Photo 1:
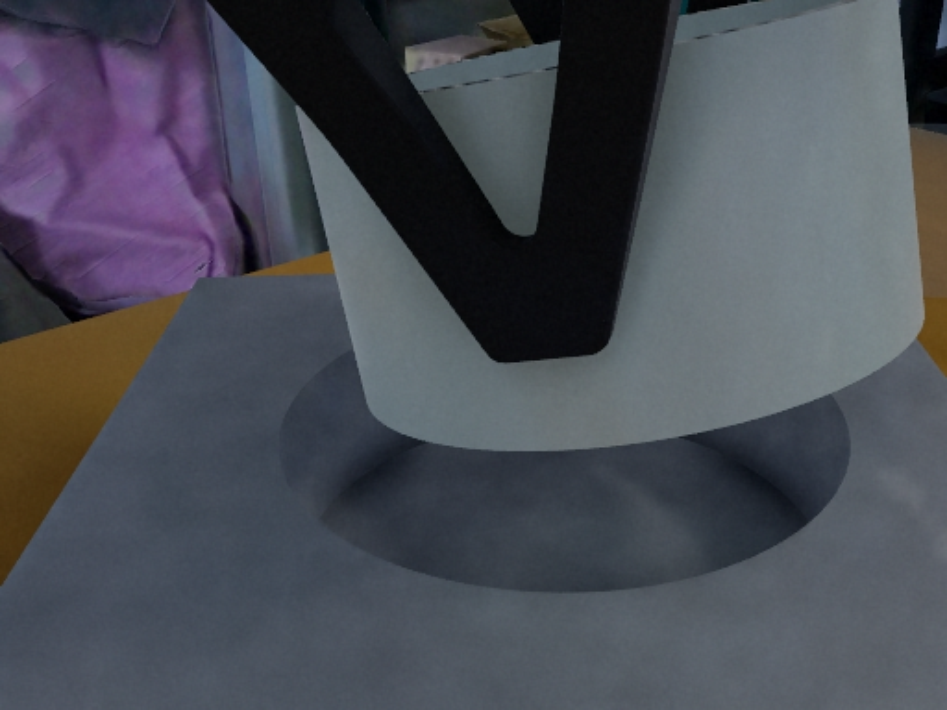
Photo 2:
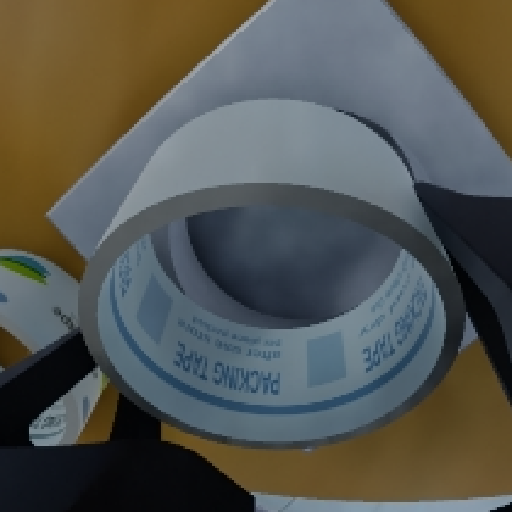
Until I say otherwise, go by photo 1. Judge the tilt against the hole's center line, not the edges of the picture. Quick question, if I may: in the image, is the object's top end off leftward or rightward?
It is off 10° leftward.
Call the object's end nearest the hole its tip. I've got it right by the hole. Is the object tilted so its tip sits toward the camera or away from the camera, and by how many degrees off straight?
Tip toward the camera, 9°
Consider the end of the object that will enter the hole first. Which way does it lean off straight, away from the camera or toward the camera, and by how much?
Toward the camera, 9°
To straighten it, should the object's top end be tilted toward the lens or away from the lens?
Toward the lens, 9 degrees.
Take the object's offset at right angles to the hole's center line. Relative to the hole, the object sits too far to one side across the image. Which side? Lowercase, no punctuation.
right
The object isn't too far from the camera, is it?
Yes, it is.
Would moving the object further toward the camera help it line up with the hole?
Yes
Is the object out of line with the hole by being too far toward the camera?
No
